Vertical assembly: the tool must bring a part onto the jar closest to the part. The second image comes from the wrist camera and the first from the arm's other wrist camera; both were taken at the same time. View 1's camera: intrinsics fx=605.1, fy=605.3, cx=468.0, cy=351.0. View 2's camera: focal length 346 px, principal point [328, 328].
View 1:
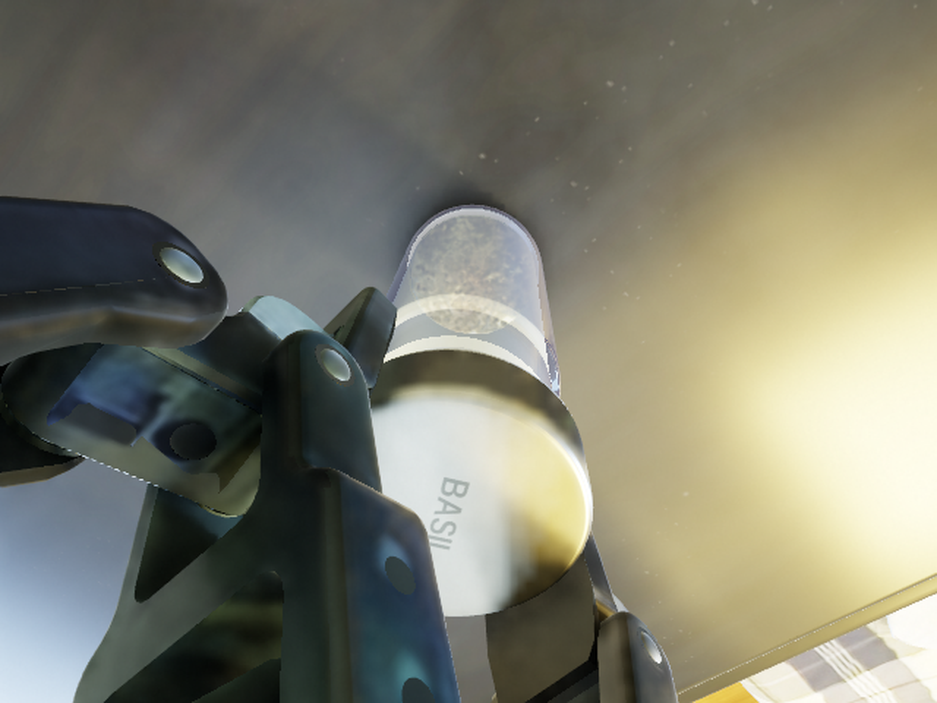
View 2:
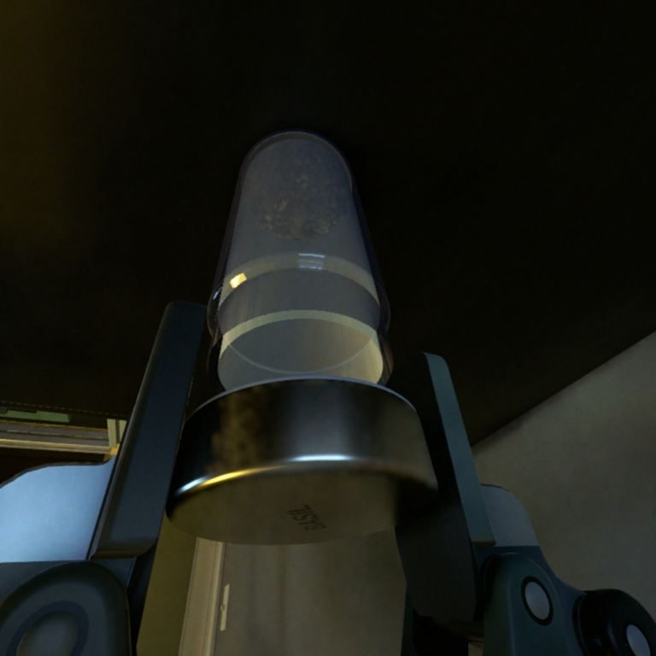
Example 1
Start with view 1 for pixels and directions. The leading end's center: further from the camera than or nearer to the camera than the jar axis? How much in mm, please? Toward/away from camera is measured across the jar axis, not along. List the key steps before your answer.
View 1: leading end at [452, 462], jar at [457, 394]
View 2: leading end at [304, 439], jar at [301, 333]
Let g be the gap along the axis, d the offset away from view 1's camera, and s the offset to the right in view 1
s ≈ 0.7 mm
In view 1 it looks 11.8 mm out along the axis: 0.53 g + 0.85 d = 11.8
In view 2 it looks 20.6 mm out along the axis: 0.75 g - 0.63 d + 0.23 s = 20.6
Solving: g = 25.5 mm, d = -2.0 mm
So: Nearer, 2.0 mm
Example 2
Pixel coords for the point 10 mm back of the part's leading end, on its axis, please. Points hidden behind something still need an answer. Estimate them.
[447, 502]
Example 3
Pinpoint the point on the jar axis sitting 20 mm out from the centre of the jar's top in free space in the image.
[449, 452]
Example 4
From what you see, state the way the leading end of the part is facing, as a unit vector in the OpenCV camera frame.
[0.05, -0.46, 0.89]
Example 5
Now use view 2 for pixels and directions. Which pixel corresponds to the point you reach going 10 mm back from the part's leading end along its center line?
[306, 493]
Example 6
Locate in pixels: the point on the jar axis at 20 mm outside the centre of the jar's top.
[303, 407]
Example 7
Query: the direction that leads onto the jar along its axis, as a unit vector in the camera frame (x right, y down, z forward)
[-0.07, -0.73, 0.67]
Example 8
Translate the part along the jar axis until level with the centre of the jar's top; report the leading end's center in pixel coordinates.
[301, 339]
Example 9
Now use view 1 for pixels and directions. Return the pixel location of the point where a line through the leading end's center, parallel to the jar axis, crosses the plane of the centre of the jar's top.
[461, 386]
